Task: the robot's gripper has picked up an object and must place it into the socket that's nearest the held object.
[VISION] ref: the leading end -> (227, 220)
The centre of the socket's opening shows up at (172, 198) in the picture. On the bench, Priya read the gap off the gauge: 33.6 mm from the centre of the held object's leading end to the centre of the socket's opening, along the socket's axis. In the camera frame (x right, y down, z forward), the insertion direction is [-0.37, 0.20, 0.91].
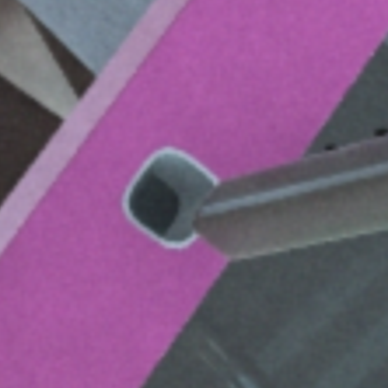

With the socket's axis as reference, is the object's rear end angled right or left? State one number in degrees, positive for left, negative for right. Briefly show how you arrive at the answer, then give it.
Leading end at (227, 220)
30 mm back along its center line: (381, 183)
If it were straight, that would be at (323, 195)
The difference has a component of 58.9 px right
At about 13.47 px/mm, that's 58.9 / 13.47 = 4.4 mm
Its rear end leans asin(4.4 / 30) = 8° that way, so its leading end points left
=> -8
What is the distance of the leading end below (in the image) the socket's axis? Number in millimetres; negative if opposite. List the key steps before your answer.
Leading end at (227, 220), socket at (172, 198)
Gap along the axis ≈ 33.6 mm
Pushed straight in, it lands at (146, 241)
Its miss has a component of 43.8 px down in the image
Scale that way ≈ 10.68 px/mm
Offset = 43.8 / 10.68 = 4.1 mm
=> 4.1
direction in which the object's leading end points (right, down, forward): [-0.50, 0.22, 0.84]
